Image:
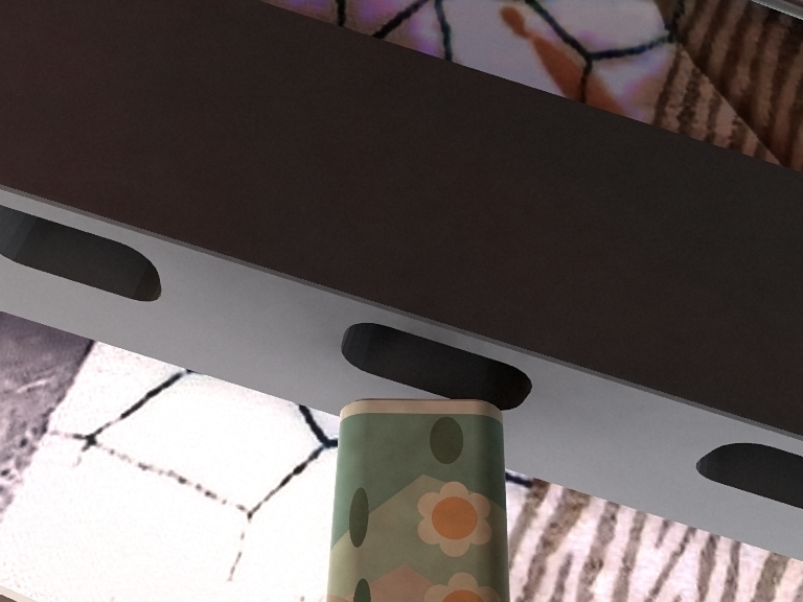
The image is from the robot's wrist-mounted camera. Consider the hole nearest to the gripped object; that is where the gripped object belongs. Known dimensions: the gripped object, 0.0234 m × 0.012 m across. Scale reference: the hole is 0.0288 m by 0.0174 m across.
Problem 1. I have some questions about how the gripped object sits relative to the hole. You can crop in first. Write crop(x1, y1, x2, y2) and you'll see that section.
crop(220, 252, 570, 602)
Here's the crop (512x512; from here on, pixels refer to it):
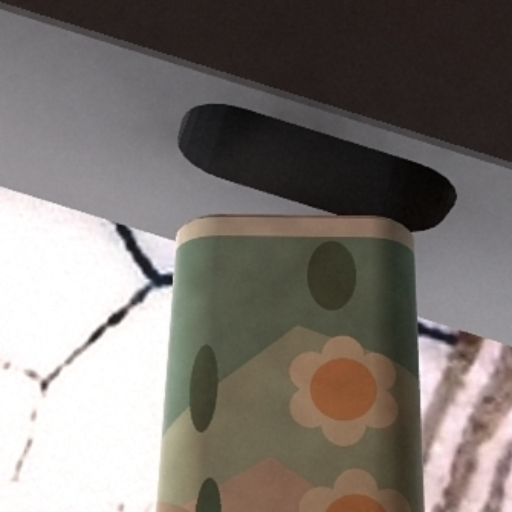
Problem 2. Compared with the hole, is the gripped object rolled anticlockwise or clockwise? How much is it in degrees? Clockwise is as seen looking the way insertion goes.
12° anticlockwise
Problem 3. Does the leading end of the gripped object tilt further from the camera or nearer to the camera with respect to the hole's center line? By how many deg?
6° further
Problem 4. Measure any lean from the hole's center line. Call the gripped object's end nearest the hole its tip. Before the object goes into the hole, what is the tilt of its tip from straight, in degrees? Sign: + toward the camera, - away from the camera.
-6°
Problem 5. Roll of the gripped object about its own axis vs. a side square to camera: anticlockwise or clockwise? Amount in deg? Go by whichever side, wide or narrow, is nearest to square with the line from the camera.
1° anticlockwise
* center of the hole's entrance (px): (314, 171)
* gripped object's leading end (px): (295, 239)
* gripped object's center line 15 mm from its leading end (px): (292, 384)
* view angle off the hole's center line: 65°
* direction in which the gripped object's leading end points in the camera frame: [0.03, -0.82, 0.57]
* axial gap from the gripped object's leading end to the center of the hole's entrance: 7.8 mm
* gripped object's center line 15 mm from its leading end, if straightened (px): (255, 383)
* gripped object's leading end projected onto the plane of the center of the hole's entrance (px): (313, 171)
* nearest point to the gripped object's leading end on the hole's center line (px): (295, 239)
